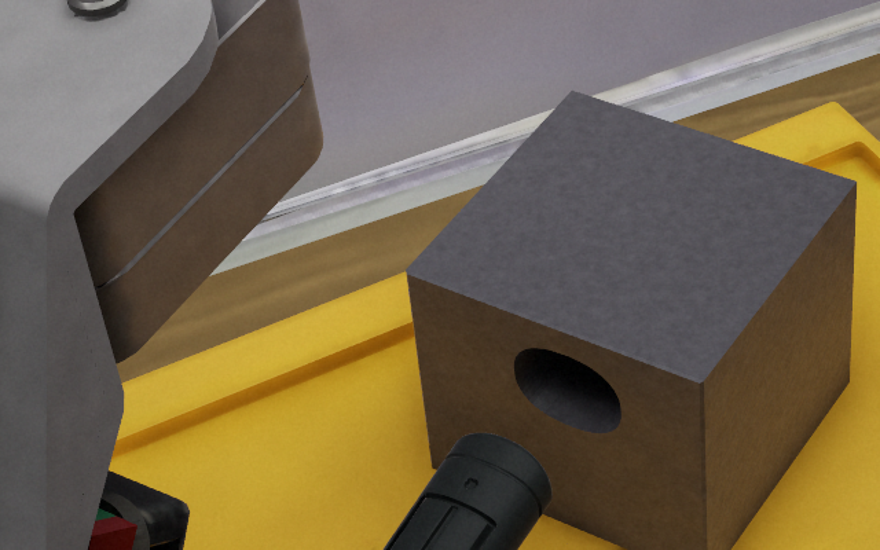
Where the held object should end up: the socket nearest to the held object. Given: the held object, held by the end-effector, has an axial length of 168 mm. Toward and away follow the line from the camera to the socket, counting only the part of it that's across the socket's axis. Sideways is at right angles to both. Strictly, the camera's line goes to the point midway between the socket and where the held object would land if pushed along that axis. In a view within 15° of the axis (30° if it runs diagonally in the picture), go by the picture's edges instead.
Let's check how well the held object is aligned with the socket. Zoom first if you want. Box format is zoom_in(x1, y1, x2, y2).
zoom_in(370, 240, 680, 550)
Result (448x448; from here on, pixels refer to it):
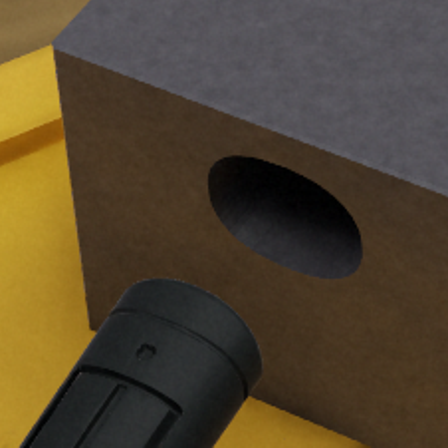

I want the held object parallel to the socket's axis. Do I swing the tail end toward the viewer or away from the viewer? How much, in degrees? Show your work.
Leading end at [204, 318]
10 mm back along its center line: [159, 383]
If it were straight, that would be at [157, 376]
The difference has a component of 5.2 px away from the viewer
At about 4.83 px/mm, that's 5.2 / 4.83 = 1.1 mm
Its tail end leans asin(1.1 / 10) = 6° that way, so its leading end points toward the viewer
Answer: Toward, 6°

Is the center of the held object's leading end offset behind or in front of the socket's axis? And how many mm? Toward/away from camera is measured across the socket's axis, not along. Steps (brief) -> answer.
Leading end at [204, 318], socket at [284, 217]
Gap along the axis ≈ 21.5 mm
Pushed straight in, it lands at [300, 200]
Its miss has a component of 23.1 px toward the viewer
Scale that way ≈ 5.02 px/mm
Offset = 23.1 / 5.02 = 4.6 mm
Answer: In front, 4.6 mm

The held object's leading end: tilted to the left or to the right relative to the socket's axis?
Left
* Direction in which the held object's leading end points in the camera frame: [0.52, -0.69, 0.50]
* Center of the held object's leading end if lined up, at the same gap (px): [188, 334]
